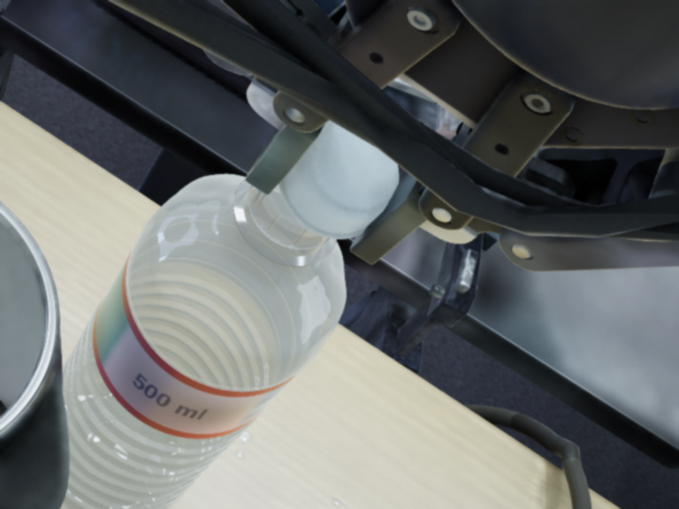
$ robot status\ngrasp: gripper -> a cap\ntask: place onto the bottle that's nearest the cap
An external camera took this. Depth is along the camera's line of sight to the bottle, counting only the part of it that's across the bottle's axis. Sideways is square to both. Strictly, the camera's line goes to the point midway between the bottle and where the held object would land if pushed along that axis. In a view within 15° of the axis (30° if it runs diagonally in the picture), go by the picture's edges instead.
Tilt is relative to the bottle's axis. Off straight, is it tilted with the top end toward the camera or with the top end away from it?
Top toward
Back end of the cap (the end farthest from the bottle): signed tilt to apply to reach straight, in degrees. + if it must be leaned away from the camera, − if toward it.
11°
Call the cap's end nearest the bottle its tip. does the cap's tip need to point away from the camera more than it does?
no
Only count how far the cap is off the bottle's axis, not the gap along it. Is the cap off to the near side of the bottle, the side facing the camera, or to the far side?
near
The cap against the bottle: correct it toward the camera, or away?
away
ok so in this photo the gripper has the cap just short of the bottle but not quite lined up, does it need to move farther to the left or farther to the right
farther to the left
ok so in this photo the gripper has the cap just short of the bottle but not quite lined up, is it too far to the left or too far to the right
too far to the right
